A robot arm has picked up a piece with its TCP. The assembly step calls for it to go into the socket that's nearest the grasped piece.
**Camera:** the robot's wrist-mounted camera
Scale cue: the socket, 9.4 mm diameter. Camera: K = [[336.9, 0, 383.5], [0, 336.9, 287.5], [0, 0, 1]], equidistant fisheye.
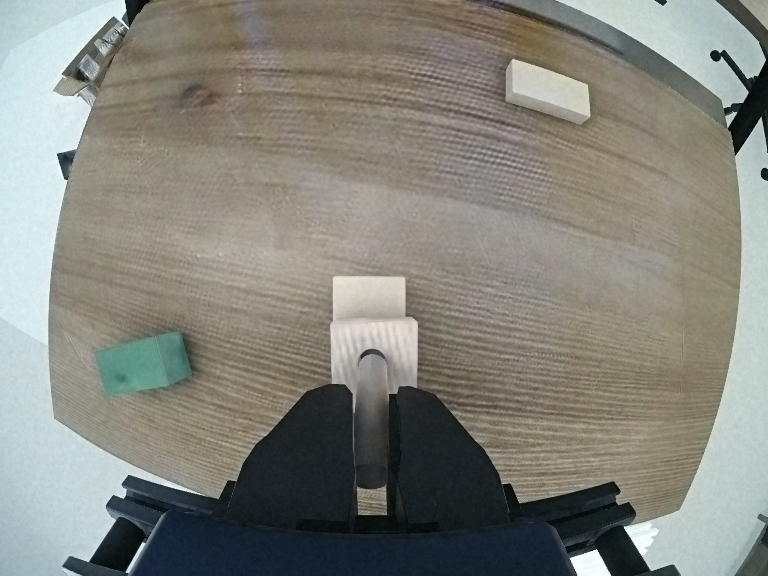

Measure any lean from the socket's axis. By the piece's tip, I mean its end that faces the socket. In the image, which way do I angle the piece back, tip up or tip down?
Tip down

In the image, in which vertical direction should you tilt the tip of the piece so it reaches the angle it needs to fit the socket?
Down
